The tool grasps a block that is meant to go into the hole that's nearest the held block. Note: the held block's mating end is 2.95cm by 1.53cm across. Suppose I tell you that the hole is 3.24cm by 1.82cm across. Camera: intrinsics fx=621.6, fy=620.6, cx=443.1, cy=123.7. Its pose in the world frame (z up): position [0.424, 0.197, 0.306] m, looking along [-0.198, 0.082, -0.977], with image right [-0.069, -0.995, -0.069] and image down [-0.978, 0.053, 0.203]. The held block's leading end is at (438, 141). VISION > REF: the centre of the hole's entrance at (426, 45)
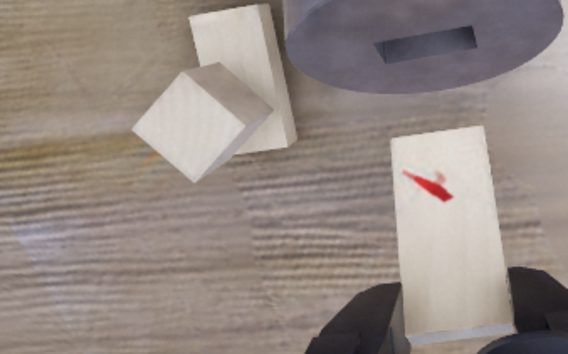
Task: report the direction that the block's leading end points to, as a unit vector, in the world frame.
[0.76, 0.10, -0.64]

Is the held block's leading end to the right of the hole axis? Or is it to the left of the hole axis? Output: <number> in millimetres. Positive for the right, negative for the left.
-0.2

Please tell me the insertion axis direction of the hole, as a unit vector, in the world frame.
[0.88, 0.10, -0.47]

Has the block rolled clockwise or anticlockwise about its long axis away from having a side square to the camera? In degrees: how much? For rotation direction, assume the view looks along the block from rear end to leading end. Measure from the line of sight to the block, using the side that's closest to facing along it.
2° anticlockwise

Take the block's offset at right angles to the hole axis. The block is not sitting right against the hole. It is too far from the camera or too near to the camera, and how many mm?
Too far from the camera, by 3.2 mm.

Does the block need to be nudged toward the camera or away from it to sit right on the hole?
Toward it

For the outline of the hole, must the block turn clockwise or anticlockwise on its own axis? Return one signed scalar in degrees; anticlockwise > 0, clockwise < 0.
5

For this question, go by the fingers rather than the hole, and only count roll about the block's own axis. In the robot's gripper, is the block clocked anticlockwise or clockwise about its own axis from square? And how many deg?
1° anticlockwise

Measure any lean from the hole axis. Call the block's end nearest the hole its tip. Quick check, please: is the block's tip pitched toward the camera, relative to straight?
No

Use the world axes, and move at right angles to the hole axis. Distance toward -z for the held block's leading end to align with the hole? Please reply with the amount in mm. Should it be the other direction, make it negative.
-2.8
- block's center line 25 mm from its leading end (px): (447, 214)
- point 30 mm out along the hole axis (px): (437, 131)
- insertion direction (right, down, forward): [-0.12, -0.95, 0.29]
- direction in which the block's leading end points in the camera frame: [-0.11, -0.87, 0.49]
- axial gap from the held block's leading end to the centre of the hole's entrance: 32.5 mm
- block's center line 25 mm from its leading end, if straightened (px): (448, 218)
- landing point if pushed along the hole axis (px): (426, 49)
